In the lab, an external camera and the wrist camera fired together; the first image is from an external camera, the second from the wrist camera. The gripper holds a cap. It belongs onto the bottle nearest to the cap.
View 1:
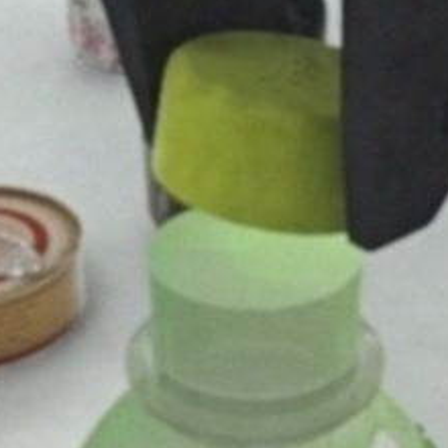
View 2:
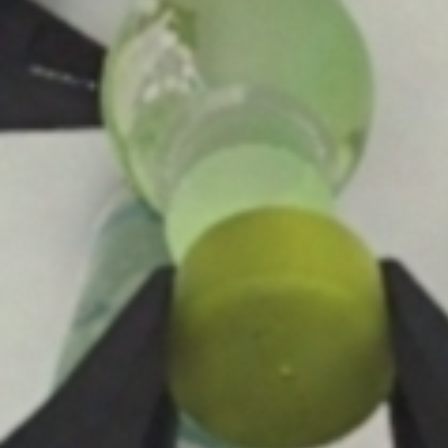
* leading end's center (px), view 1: x=275, y=177
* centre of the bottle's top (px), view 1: x=255, y=249
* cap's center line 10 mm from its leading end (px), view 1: x=289, y=101
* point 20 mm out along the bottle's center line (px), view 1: x=253, y=94
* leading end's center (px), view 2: x=278, y=293
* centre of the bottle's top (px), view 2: x=252, y=224
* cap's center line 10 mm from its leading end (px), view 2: x=279, y=352
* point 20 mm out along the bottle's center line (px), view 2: x=261, y=315
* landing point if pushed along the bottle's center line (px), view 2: x=275, y=269
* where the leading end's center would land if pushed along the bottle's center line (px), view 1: x=275, y=217

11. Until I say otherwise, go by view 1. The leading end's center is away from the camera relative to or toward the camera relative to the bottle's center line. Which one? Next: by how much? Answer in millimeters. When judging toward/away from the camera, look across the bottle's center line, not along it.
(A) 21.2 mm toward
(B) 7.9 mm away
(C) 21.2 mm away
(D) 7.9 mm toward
B

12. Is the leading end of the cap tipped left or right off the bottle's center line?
left

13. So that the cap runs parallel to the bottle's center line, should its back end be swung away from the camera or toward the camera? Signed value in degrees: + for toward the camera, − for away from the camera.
+3

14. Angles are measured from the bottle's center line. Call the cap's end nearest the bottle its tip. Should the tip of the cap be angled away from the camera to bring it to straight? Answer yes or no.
yes

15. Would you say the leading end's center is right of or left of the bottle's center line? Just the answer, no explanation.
right

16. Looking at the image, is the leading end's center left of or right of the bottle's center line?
right

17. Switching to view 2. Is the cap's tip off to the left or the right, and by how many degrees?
The right, 6°

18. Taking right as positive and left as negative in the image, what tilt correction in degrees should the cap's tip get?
-6°
